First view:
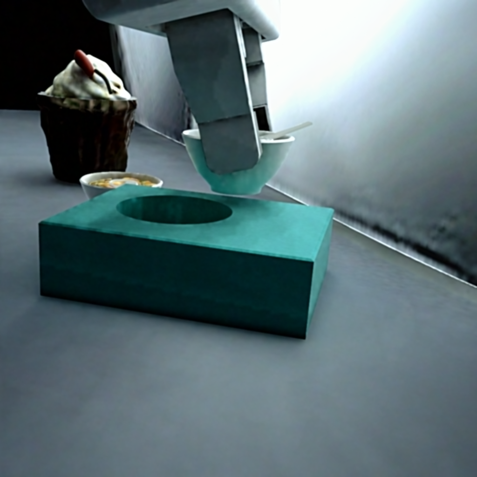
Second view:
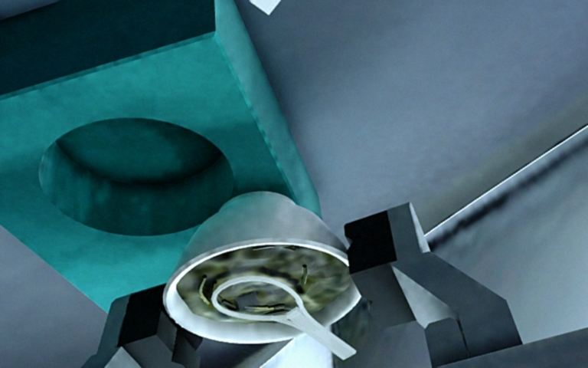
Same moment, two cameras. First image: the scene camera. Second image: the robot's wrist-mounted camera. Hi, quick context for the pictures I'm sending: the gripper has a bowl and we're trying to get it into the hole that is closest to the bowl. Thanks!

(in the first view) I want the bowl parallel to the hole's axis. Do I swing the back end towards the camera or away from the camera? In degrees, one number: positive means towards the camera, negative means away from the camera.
1

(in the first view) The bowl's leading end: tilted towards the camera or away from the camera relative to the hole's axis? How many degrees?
1° towards

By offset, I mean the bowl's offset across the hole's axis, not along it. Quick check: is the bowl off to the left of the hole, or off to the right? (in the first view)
It's off to the right.

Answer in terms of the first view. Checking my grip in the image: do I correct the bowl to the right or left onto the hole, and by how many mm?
Left, 22.5 mm

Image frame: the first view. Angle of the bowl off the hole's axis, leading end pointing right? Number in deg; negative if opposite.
1

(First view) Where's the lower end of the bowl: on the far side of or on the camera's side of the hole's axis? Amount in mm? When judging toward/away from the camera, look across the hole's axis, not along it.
16.7 mm to the far side

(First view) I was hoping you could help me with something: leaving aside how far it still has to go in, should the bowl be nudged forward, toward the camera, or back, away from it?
forward
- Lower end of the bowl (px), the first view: [235, 190]
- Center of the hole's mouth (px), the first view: [174, 208]
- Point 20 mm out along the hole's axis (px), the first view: [177, 154]
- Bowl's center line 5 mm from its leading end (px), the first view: [236, 177]
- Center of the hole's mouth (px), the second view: [139, 183]
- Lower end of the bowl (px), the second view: [258, 217]
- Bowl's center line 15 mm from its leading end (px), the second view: [263, 271]
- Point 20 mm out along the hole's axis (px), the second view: [134, 260]
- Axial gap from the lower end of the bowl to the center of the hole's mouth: 4.5 mm
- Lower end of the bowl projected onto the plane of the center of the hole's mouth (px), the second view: [257, 202]
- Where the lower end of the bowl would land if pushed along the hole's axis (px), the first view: [234, 201]

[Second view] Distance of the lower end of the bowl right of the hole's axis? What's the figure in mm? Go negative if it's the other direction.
27.0

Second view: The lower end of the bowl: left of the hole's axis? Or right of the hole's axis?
Right
